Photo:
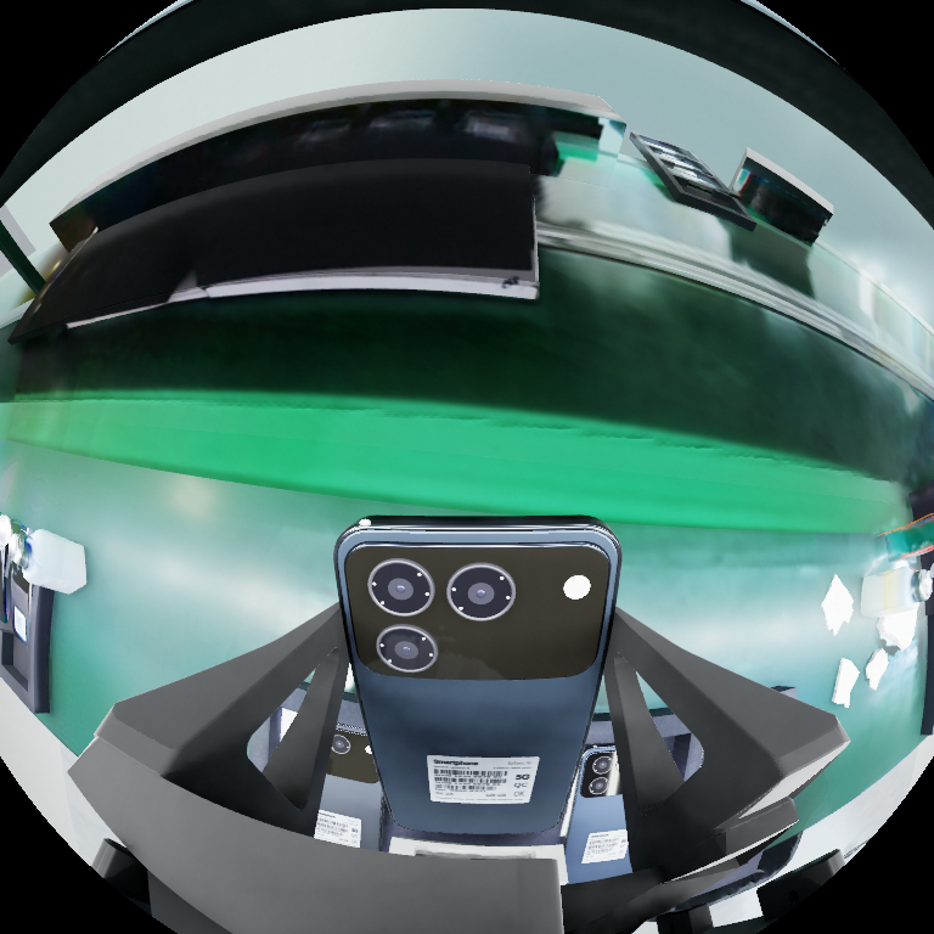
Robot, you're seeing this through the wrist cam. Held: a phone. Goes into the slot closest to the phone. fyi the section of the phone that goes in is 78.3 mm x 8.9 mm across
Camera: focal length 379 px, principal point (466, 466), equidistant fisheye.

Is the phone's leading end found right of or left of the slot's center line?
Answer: Left

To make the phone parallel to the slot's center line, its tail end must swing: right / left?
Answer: Right

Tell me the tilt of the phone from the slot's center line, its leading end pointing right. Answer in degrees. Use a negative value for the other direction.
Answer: 6.9

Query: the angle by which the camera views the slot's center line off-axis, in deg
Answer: 20.7 degrees

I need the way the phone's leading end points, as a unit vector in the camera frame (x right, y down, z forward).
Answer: [0.02, 0.99, 0.17]

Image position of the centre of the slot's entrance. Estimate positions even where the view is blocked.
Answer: (475, 857)

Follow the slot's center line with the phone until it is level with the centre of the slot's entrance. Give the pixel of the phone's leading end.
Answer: (461, 874)

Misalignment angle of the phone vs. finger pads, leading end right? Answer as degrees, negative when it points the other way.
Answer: 1.9

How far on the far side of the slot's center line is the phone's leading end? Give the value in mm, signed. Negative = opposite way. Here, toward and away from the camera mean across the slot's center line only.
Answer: -16.4

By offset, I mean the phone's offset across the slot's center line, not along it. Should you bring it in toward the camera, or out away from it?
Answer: Out away from it
